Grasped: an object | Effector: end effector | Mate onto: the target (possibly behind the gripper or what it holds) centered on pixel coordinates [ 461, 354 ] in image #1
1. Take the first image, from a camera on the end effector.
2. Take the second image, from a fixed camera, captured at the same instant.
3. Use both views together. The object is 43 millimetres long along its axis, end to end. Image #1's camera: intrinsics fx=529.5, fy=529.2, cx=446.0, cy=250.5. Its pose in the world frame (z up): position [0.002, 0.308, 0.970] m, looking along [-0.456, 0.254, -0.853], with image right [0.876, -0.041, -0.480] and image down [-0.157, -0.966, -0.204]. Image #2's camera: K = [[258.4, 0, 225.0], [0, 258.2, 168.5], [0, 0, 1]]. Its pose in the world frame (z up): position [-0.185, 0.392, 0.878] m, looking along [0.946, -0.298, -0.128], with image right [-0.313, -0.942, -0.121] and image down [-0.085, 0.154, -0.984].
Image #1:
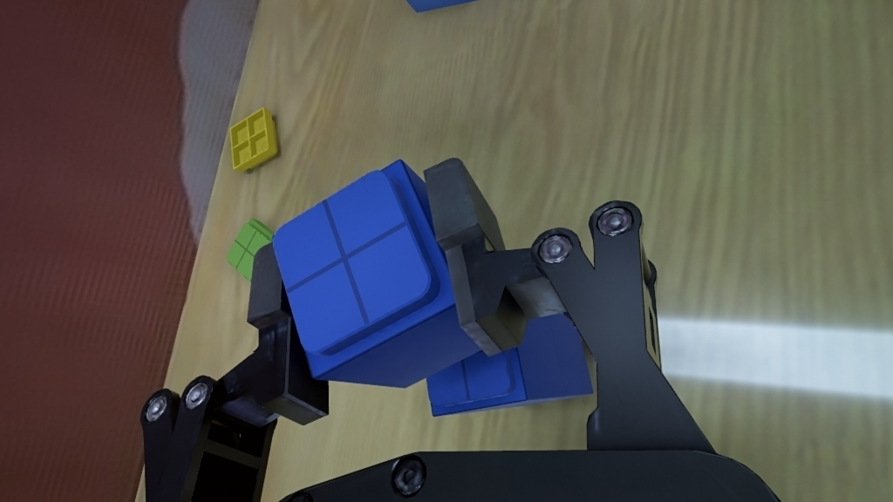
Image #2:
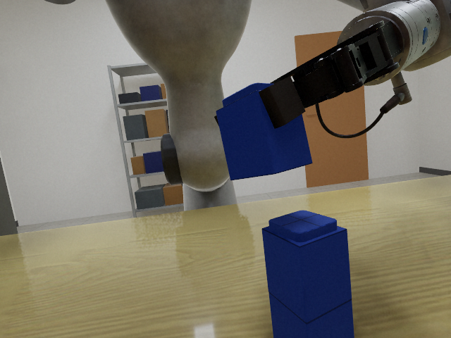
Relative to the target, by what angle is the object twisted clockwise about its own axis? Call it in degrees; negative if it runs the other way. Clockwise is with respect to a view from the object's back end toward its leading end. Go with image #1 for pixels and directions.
-15
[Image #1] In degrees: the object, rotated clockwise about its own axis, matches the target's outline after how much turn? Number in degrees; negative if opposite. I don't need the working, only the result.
15
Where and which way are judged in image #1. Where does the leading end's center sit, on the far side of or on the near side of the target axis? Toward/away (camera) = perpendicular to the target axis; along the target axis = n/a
Near side
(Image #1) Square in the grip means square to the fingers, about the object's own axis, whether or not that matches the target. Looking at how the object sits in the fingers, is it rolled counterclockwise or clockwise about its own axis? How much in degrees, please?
Counterclockwise, 6°
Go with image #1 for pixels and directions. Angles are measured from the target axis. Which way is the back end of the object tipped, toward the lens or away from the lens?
Toward the lens
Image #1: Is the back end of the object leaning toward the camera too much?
Yes
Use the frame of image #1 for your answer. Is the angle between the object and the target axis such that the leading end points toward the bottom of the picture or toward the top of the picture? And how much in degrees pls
Down, 5°
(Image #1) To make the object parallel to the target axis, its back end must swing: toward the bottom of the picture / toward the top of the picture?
Down
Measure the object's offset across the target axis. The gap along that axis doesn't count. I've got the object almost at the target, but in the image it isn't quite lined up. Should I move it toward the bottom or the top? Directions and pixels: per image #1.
bottom
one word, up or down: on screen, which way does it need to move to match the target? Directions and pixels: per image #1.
down
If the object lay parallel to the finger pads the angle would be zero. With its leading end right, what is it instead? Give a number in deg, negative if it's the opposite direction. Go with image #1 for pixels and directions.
0
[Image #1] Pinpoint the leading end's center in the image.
x=435, y=303
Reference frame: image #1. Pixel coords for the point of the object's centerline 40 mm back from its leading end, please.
x=353, y=262
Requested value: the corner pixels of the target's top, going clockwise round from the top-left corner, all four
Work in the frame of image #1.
x=416, y=320, x=494, y=299, x=512, y=393, x=429, y=409
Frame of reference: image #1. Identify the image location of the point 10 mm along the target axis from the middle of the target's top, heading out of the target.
x=444, y=353
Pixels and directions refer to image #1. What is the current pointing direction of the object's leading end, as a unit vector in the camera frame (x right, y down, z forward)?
[0.35, 0.27, 0.89]
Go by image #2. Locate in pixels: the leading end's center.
x=270, y=172
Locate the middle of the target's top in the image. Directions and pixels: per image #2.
x=301, y=219
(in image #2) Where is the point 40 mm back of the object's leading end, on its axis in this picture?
x=255, y=98
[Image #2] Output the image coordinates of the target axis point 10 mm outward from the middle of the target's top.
x=299, y=201
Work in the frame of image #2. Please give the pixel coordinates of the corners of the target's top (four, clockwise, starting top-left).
x=265, y=219, x=302, y=208, x=340, y=219, x=298, y=233
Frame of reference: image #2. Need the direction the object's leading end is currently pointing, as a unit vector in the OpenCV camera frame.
[0.21, 0.98, 0.01]
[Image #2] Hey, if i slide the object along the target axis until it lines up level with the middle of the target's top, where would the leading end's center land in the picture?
x=275, y=220
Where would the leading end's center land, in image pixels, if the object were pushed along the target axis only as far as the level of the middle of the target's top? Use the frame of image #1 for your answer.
x=480, y=314
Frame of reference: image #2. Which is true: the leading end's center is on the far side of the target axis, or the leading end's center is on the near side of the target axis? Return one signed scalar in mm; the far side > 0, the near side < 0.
0.4
